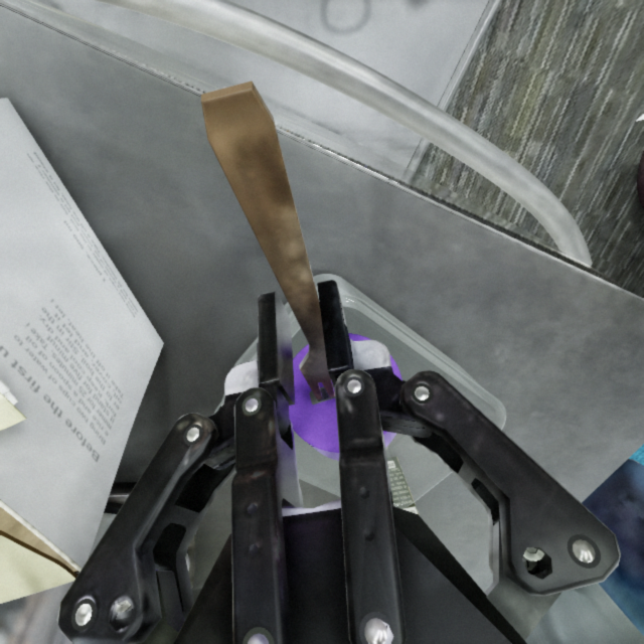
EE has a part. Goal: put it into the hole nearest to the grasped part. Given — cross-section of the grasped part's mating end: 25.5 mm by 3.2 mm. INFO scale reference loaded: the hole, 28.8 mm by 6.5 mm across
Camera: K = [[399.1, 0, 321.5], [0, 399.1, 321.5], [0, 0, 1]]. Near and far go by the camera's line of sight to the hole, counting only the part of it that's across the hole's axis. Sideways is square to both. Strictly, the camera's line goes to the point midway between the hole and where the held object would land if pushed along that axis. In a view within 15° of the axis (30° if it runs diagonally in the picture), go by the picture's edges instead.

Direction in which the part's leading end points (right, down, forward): [0.16, 0.50, 0.85]
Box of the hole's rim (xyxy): [314, 375, 367, 401]
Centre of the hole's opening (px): [340, 388]
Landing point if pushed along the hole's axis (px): [339, 395]
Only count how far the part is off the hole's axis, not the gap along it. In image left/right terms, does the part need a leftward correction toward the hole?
No
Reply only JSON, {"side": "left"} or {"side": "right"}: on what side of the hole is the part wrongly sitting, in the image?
{"side": "left"}
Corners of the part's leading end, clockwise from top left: [316, 394], [360, 387], [361, 392], [316, 400]
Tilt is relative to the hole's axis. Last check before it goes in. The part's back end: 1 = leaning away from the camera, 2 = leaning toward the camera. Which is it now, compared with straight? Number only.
1
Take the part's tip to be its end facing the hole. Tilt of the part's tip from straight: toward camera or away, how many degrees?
Toward, 4°
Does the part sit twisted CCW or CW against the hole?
It sits twisted 7° CW.
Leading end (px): [338, 393]
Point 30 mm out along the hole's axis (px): [333, 371]
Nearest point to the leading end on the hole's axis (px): [339, 386]
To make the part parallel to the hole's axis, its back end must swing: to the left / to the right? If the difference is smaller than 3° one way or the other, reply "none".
none
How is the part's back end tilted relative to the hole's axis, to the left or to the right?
Right
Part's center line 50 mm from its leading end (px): [323, 354]
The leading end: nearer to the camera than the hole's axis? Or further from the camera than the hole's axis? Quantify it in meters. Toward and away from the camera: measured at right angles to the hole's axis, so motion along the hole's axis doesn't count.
Nearer, 0.0034 m
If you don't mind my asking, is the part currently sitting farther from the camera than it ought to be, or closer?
closer
